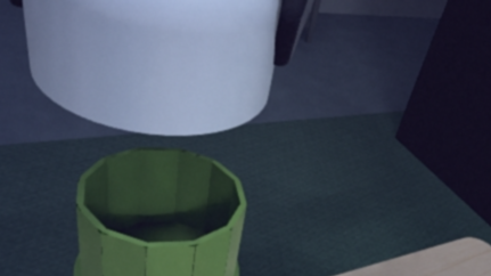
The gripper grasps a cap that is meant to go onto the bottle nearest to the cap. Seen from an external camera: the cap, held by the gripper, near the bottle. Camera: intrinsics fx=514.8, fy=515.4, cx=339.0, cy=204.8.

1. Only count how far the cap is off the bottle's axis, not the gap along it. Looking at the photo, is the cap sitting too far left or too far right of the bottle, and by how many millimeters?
Too far left, 2.5 mm
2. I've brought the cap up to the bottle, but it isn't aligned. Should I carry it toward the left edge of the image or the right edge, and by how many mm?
The right edge, 2.5 mm
